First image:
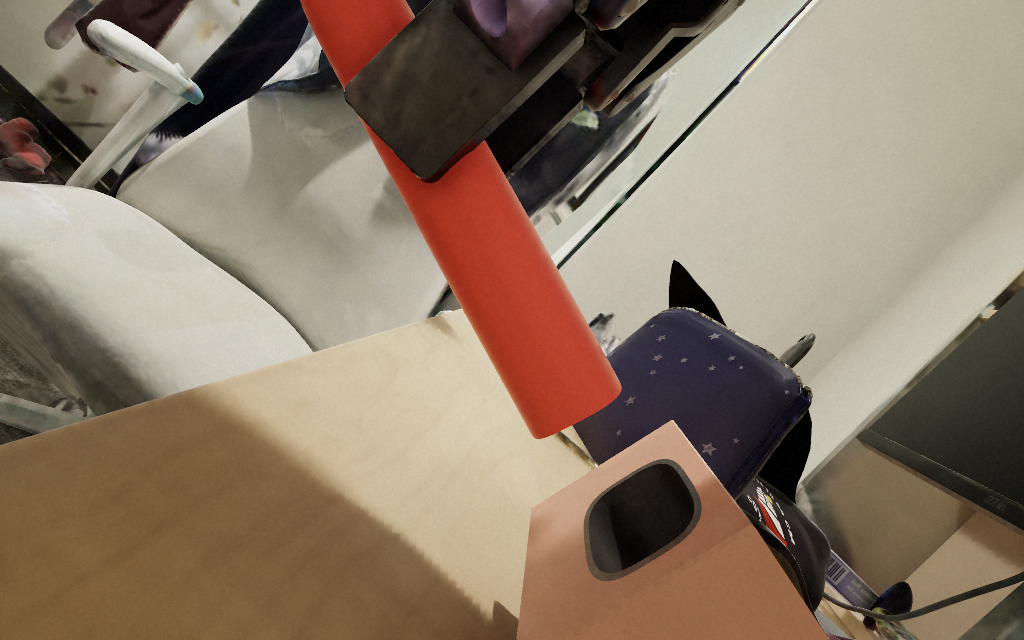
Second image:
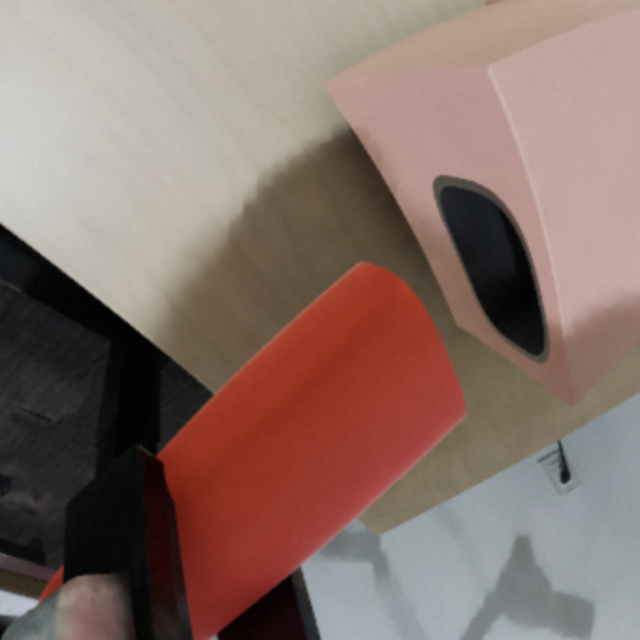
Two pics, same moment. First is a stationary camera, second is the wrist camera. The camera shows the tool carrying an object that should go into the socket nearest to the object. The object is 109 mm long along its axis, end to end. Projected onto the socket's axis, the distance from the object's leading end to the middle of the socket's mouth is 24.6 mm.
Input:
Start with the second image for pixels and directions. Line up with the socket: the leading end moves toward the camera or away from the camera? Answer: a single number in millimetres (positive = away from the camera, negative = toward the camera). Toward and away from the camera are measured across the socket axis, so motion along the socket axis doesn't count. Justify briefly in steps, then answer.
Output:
The second image: leading end at (418, 345), socket at (497, 276)
The first image: leading end at (576, 404), socket at (636, 511)
Let g be the gap along the axis, d the offset away from the second image's camera, and s the offset downward in the second image
s ≈ 0.4 mm
In the second image it looks 20.8 mm out along the axis: 0.89 g + 0.46 d = 20.8
In the first image it looks 1.9 mm across the axis (right is positive): -0.77 d + 0.63 s = 1.9
Solving: g = 24.5 mm, d = -2.1 mm
So: 2.1
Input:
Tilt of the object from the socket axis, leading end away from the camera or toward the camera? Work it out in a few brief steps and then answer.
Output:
Leading end at (418, 345)
50 mm back along its center line: (230, 519)
If it were straight, that would be at (229, 509)
The difference has a component of 6.6 px toward the camera
At about 1.66 px/mm, that's 6.6 / 1.66 = 4.0 mm
Its back end leans asin(4.0 / 50) = 5° that way, so its leading end points away from the camera
So: Away
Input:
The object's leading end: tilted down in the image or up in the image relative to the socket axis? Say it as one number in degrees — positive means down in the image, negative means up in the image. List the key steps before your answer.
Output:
Leading end at (418, 345)
50 mm back along its center line: (230, 519)
If it were straight, that would be at (229, 509)
The difference has a component of 8.1 px down in the image
At about 4.99 px/mm, that's 8.1 / 4.99 = 1.6 mm
Its back end leans asin(1.6 / 50) = 2° that way, so its leading end points up in the image
So: -2
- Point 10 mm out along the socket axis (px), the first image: (609, 470)
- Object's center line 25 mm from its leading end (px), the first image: (516, 295)
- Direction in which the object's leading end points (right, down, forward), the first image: [0.48, 0.88, 0.00]
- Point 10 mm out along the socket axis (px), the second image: (465, 303)
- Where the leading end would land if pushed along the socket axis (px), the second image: (502, 275)
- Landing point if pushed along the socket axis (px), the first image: (643, 504)
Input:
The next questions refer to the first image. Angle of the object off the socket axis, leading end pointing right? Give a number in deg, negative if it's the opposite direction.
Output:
-5
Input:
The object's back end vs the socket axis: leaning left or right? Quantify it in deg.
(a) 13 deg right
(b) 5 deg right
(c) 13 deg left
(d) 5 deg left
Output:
b
